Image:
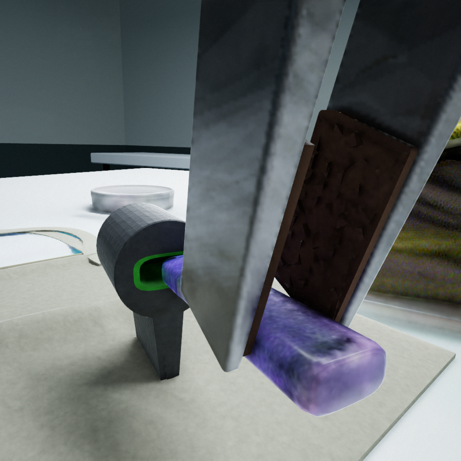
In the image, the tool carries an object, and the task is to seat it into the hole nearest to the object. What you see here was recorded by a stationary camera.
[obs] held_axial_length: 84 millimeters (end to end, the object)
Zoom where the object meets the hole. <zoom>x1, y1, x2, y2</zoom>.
<zoom>90, 190, 300, 400</zoom>
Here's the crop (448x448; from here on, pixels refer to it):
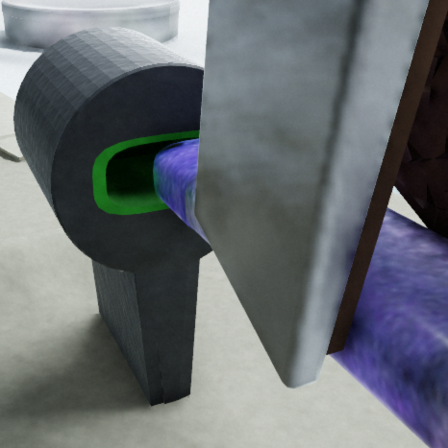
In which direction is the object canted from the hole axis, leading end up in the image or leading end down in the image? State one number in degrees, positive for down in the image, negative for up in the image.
4
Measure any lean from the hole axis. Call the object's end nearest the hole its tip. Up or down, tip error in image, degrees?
Down 4°
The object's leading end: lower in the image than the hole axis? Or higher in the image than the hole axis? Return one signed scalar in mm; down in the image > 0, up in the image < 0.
-1.5
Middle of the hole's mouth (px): x=166, y=171
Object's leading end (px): x=203, y=163
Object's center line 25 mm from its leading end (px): x=262, y=204
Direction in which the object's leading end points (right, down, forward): [-0.48, -0.16, 0.86]
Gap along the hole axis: 3.1 mm
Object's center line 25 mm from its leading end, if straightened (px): x=263, y=214
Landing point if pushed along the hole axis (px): x=197, y=158
